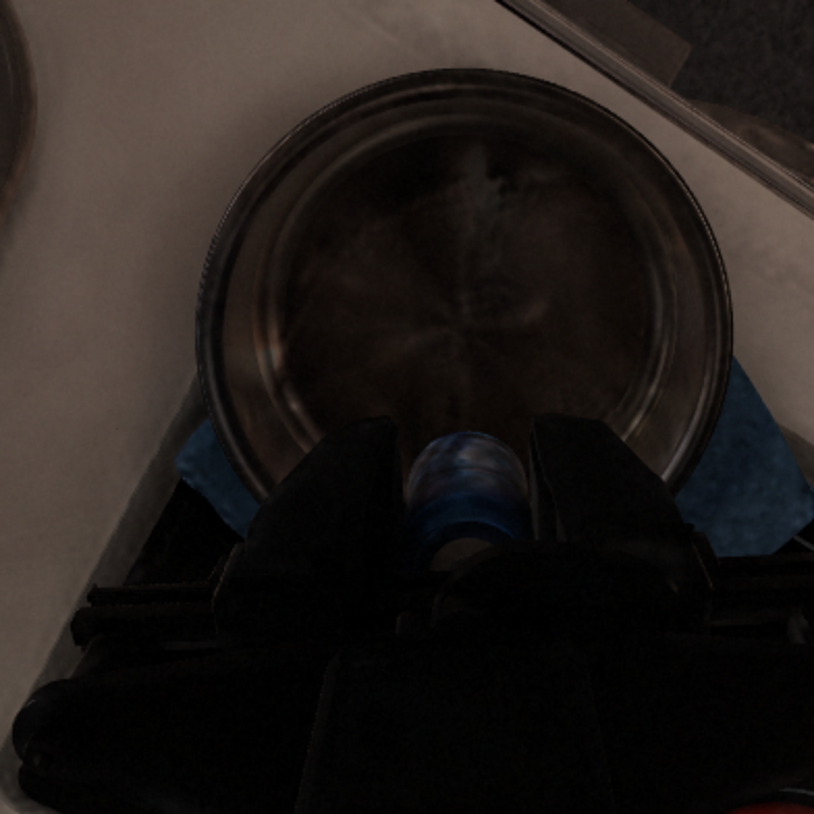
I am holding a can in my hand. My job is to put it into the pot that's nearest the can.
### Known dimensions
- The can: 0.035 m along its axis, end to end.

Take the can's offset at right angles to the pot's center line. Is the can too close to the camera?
No.
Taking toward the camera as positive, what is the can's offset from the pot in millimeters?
-21.5 mm
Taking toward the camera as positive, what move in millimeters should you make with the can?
21.5 mm
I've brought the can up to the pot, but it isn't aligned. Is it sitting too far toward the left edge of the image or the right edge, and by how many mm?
The right edge, 1.6 mm
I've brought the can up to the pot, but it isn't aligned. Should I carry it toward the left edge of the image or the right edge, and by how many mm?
The left edge, 1.6 mm
